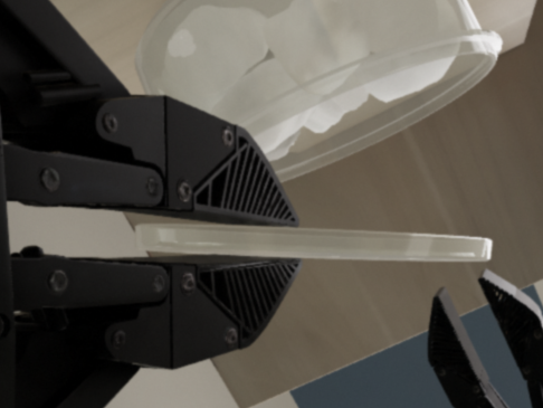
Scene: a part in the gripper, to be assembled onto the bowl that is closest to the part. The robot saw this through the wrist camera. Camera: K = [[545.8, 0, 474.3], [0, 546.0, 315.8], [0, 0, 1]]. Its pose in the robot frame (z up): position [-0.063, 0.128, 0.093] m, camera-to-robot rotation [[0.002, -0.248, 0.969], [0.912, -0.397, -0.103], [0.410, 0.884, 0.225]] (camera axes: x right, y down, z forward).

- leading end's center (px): [327, 233]
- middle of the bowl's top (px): [346, 132]
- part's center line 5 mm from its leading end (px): [327, 244]
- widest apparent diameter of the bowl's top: 345 px
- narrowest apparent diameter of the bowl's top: 61 px
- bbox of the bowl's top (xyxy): [181, 49, 498, 202]
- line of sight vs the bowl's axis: 81°
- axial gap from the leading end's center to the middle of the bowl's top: 35.9 mm
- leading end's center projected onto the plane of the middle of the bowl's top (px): [290, 161]
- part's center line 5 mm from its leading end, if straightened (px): [332, 243]
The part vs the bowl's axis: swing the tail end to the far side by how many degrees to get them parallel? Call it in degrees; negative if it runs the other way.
+2
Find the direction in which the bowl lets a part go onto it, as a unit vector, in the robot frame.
[0.00, 0.00, -1.00]
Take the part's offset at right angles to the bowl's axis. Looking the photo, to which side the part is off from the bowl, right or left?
Left
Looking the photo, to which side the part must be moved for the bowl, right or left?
Right
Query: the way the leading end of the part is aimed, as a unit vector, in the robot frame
[0.13, 0.44, -0.89]
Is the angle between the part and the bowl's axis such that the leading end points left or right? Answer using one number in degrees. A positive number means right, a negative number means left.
+27
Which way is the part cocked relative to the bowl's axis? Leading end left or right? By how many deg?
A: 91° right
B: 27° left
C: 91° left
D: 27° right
D
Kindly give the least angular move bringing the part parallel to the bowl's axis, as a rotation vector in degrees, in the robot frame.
[-26, 8, 0]
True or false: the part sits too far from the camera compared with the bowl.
True
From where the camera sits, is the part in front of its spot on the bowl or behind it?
behind
